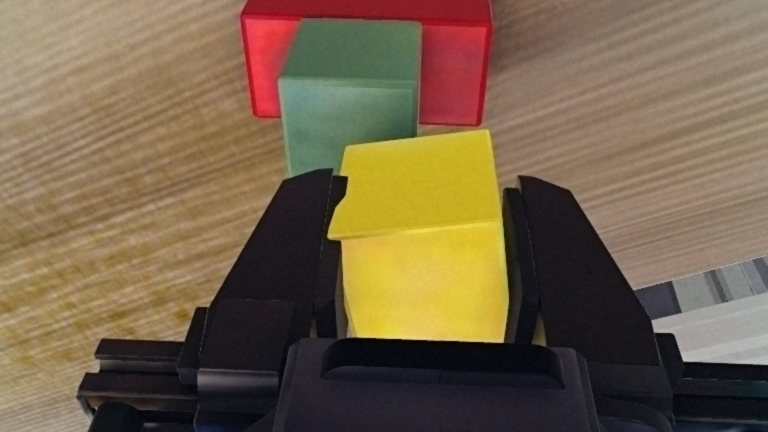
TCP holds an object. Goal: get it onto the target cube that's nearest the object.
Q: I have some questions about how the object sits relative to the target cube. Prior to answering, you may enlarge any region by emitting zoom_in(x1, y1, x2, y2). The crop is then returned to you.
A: zoom_in(230, 0, 660, 430)
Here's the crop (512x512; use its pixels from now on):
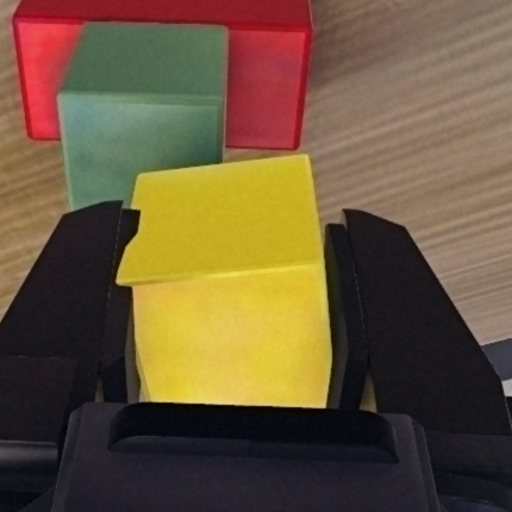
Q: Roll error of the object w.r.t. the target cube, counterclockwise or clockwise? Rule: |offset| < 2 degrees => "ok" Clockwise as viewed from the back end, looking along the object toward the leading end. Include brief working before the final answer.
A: Across its leading end, its midline runs from (152, 242) to (315, 225)
Matched to the target cube, that would run from (150, 230) to (315, 236)
So it's rolled about 10° counterclockwise
Answer: Counterclockwise
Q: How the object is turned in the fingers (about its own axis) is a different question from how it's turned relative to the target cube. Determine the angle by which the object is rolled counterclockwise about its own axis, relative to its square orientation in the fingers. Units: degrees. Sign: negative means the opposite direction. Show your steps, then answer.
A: Across its leading end, its midline runs from (152, 242) to (315, 225)
Square in the fingers, that would run from (150, 231) to (315, 236)
So it's rolled about 9° counterclockwise
Answer: +9
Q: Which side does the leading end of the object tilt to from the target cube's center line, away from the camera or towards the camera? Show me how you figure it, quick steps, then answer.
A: If it were straight, the object would be seen about 38° from end-on
It's seen about 34° from end-on
Its back end leans 38 - 34 = 4° towards the camera, so its leading end points away from the camera
Answer: Away
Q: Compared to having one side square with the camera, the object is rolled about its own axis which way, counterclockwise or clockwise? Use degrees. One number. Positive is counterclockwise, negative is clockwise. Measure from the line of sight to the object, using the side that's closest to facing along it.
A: +8
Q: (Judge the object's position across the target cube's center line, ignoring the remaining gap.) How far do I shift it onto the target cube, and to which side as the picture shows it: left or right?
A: 17.3 mm to the left
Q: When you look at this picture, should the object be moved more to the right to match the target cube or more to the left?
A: left
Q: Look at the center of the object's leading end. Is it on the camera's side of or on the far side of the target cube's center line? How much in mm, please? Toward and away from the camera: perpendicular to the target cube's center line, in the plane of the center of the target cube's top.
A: Far side, 4.9 mm
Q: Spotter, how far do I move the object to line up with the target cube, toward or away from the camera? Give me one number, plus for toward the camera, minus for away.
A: +4.9 mm
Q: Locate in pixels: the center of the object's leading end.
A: (232, 233)
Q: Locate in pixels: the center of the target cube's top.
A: (141, 168)
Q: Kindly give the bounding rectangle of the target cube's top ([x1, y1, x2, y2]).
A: [53, 92, 225, 235]
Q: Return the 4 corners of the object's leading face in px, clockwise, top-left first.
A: (136, 171), (308, 151), (320, 290), (166, 304)
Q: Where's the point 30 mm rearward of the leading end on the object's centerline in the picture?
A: (231, 348)
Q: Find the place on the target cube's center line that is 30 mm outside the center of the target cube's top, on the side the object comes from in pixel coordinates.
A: (120, 277)
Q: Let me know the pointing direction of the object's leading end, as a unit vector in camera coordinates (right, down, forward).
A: [0.06, -0.58, 0.81]
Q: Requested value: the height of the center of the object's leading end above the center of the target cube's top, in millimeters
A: 9.9 mm
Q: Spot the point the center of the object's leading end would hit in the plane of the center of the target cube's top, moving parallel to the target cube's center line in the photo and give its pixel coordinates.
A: (233, 200)
